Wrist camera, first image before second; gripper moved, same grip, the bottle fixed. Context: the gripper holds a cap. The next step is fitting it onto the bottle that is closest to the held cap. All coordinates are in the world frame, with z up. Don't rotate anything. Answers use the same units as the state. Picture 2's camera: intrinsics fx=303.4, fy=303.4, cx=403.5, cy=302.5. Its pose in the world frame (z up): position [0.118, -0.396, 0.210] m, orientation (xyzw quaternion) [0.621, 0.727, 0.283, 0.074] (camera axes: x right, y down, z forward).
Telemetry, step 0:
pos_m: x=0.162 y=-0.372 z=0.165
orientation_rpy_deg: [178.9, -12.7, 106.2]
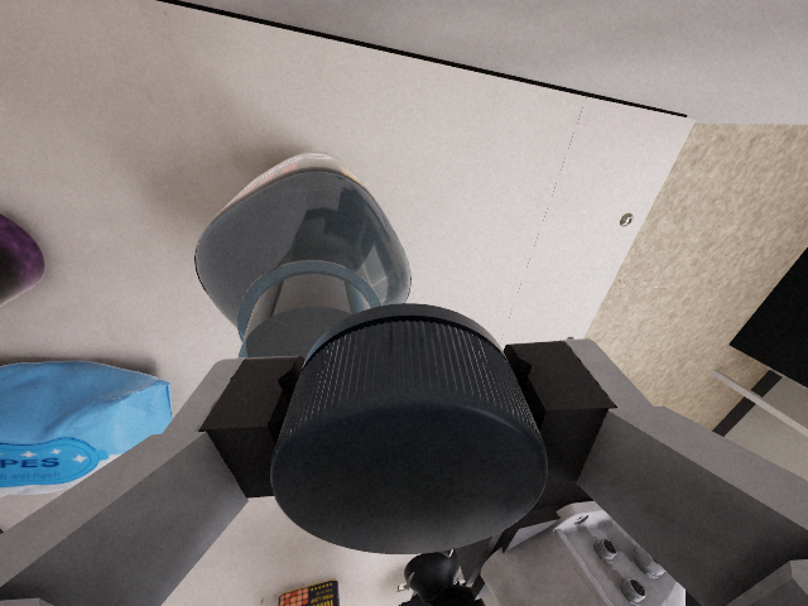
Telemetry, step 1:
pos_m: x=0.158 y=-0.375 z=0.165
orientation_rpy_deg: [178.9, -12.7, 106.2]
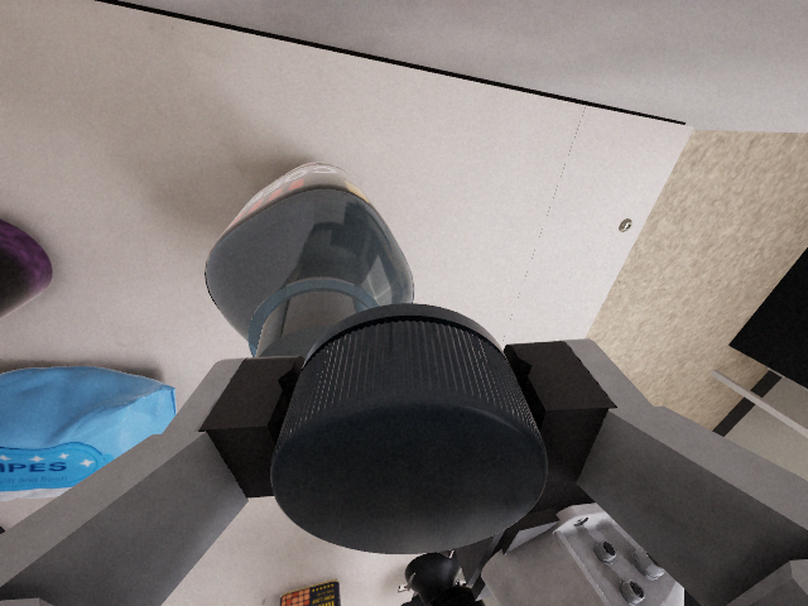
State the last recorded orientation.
[178.9, -12.7, 106.2]

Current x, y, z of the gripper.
x=0.158 y=-0.375 z=0.165
